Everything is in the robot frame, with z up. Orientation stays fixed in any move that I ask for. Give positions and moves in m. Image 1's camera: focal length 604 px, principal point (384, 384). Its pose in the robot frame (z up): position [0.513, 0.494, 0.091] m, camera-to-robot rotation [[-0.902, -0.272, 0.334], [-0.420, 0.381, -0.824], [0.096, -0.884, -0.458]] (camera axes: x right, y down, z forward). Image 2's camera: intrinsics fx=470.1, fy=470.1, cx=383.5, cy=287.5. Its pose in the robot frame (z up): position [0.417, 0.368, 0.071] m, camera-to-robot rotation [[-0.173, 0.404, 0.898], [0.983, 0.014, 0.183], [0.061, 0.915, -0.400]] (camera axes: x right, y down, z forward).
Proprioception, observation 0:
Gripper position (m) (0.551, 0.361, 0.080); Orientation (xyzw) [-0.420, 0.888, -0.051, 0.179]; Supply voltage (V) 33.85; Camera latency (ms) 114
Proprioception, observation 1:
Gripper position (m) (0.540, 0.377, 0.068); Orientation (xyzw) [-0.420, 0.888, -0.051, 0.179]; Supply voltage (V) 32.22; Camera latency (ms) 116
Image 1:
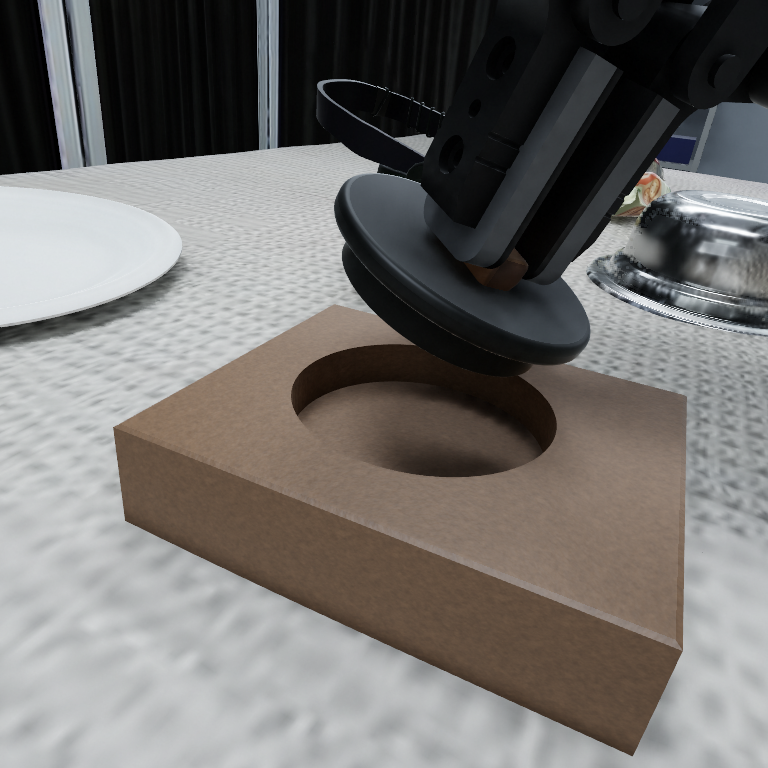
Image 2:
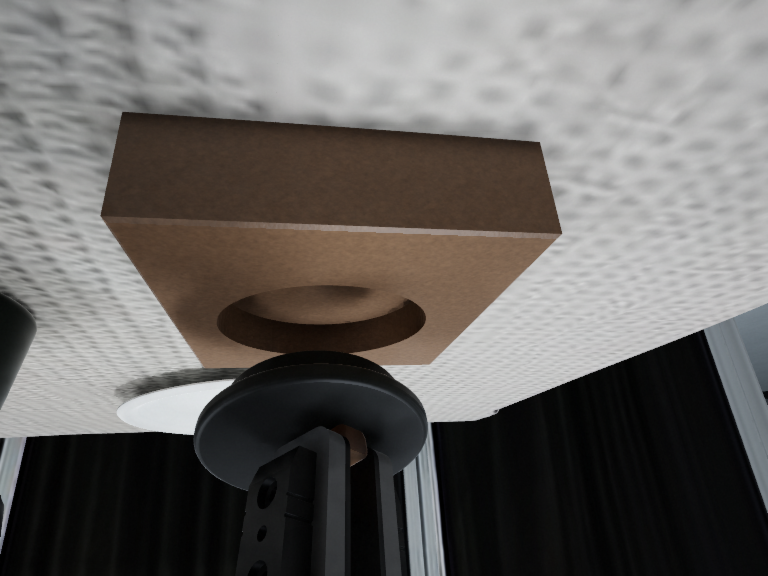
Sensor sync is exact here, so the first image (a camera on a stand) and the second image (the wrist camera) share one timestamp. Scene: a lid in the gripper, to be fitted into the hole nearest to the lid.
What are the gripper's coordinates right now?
(0.540, 0.377, 0.068)

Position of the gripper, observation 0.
(0.551, 0.361, 0.080)

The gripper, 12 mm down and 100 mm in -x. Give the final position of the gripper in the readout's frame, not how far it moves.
(0.440, 0.377, 0.056)
